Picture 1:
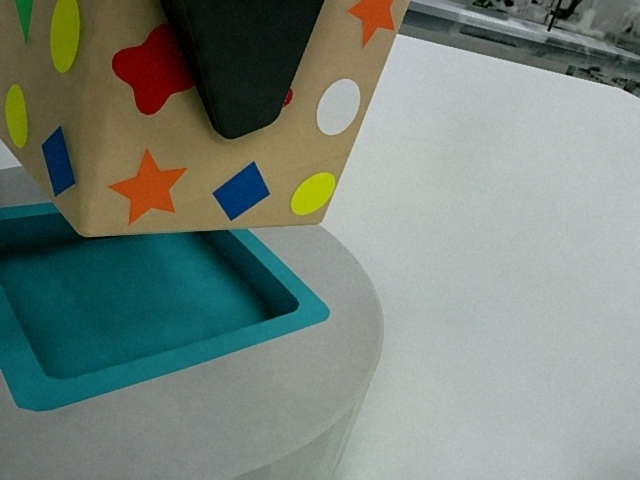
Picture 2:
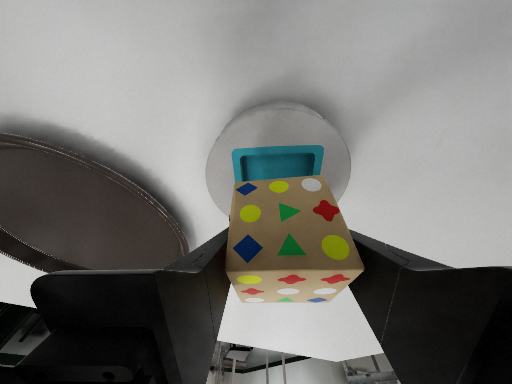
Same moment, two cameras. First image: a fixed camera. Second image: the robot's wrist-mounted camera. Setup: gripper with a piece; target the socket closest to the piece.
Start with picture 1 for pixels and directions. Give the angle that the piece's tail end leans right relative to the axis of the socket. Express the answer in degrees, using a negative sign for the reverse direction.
8
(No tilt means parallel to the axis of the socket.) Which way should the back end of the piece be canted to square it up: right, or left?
It should be canted left.
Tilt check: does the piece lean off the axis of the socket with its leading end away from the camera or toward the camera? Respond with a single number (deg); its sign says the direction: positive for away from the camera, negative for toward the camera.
-4
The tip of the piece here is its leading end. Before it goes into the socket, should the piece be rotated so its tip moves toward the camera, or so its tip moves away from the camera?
It should be rotated so its tip moves away from the camera.
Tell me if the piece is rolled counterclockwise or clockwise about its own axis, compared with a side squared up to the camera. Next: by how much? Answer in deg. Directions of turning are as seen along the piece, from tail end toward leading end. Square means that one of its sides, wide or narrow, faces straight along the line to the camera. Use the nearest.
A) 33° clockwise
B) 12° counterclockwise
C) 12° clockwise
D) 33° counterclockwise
D
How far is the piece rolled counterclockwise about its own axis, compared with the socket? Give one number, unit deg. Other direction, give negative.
3
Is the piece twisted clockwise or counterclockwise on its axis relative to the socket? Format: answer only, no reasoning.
Counterclockwise
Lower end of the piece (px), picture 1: (154, 171)
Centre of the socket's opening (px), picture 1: (141, 265)
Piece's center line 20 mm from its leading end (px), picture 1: (175, 82)
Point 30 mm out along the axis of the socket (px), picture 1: (151, 150)
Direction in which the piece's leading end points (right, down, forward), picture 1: [-0.34, 0.86, 0.38]
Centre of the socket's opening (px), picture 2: (276, 185)
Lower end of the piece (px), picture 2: (278, 205)
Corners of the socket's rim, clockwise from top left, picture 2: (237, 155), (316, 151), (307, 209), (246, 211)
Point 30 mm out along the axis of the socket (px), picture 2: (279, 209)
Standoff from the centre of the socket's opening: 25.1 mm
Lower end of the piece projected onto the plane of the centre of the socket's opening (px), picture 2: (276, 186)
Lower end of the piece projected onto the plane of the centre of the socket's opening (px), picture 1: (145, 265)
